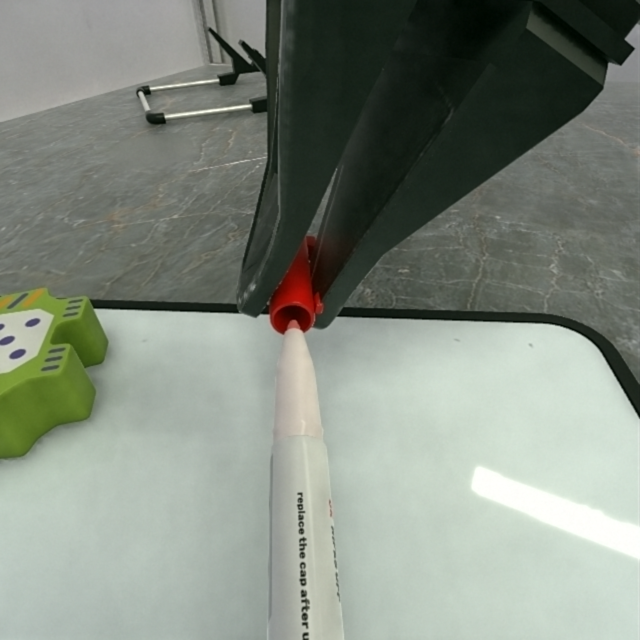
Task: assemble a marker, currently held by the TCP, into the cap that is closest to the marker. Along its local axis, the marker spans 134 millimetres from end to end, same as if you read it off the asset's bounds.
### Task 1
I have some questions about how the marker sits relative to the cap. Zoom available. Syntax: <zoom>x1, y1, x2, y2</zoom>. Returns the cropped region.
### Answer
<zoom>170, 270, 350, 450</zoom>
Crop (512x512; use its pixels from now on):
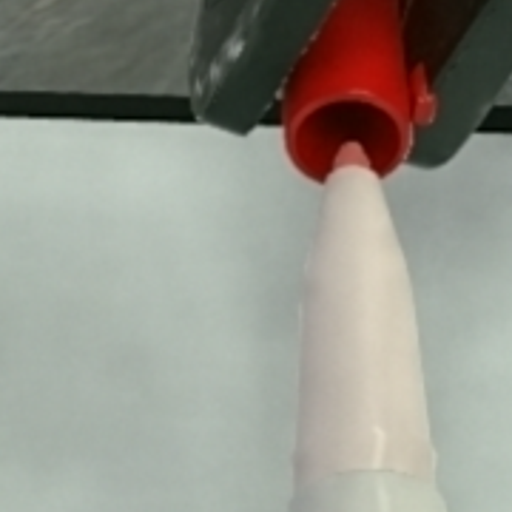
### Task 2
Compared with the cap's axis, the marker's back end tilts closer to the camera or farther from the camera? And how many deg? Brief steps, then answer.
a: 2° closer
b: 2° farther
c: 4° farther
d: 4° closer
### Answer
Leading end at (351, 146)
20 mm back along its center line: (359, 345)
If it were straight, that would be at (362, 332)
The difference has a component of 13.2 px farther from the camera
At about 9.47 px/mm, that's 13.2 / 9.47 = 1.4 mm
Its back end leans asin(1.4 / 20) = 4° that way, so its leading end points closer to the camera
Answer: c
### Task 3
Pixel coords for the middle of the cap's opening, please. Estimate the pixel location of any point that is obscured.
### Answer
(347, 142)
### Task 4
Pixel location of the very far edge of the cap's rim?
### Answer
(350, 182)
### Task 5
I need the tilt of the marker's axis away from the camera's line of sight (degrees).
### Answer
44°
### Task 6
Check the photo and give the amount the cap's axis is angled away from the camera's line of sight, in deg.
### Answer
40°
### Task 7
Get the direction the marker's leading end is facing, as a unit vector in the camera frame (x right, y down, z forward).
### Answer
[-0.07, -0.69, 0.72]
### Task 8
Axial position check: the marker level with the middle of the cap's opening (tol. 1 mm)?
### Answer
yes
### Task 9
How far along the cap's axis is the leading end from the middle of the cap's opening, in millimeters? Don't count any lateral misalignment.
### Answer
0.4 mm
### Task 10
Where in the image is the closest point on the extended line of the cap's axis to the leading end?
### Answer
(348, 145)
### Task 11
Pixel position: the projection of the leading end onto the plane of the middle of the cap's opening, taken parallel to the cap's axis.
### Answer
(351, 143)
